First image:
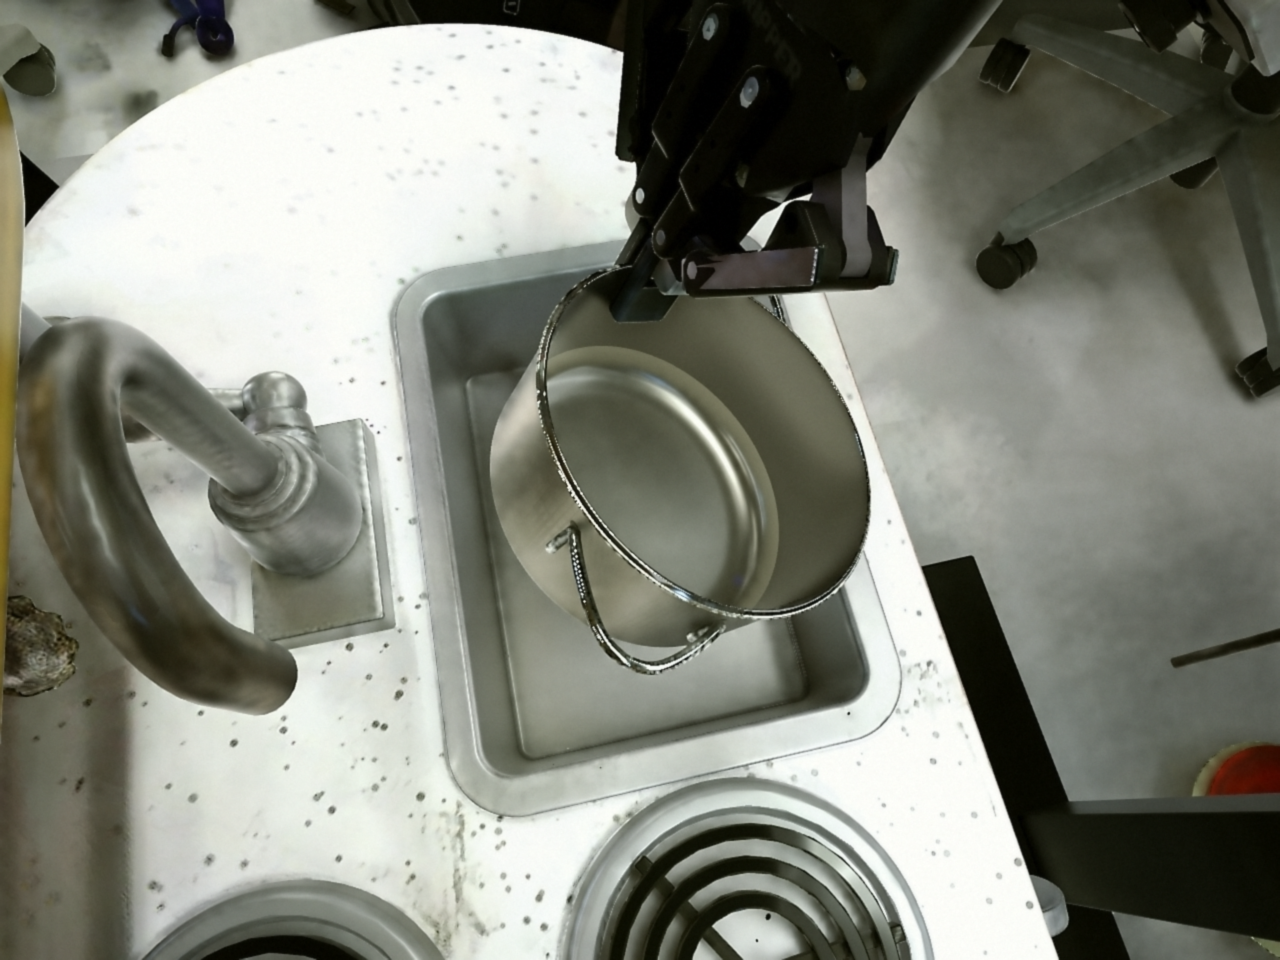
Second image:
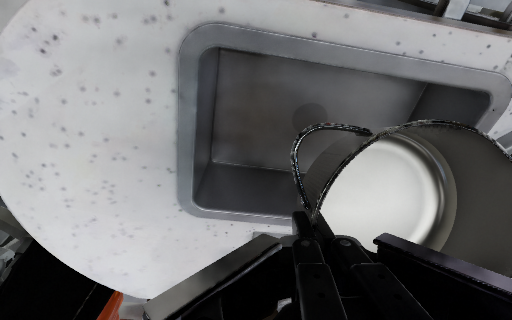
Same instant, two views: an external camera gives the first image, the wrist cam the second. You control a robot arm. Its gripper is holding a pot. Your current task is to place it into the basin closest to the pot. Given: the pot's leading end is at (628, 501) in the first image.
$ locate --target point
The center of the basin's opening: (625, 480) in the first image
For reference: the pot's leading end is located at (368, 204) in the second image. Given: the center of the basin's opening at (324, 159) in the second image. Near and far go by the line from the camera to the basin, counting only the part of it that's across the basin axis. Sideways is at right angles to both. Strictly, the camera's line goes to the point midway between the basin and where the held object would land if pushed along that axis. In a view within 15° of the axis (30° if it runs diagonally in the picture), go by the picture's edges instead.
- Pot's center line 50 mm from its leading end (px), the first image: (701, 442)
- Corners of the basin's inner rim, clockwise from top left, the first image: (414, 297), (735, 245), (875, 697), (482, 785)
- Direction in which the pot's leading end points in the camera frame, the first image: [-0.50, 0.42, 0.76]
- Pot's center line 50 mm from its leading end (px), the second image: (410, 229)
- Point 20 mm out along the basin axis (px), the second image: (330, 174)
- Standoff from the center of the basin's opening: 46.1 mm
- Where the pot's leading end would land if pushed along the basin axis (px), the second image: (351, 167)
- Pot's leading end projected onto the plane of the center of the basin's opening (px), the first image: (626, 538)

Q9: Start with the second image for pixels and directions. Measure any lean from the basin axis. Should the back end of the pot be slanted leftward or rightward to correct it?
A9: It should be slanted leftward.

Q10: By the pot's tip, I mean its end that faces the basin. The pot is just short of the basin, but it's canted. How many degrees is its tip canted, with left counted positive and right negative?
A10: +17°

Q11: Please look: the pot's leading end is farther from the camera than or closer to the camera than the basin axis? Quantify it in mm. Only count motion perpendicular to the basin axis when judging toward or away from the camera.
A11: Farther, 19.6 mm

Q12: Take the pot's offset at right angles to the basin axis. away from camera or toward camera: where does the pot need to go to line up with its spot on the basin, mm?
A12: toward camera, 19.6 mm

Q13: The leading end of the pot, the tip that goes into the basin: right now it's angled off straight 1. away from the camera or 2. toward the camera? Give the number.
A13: 1

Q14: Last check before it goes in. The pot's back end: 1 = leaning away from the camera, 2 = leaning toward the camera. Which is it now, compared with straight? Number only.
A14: 2

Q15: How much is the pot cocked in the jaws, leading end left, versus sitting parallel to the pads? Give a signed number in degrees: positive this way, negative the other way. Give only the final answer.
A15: 5
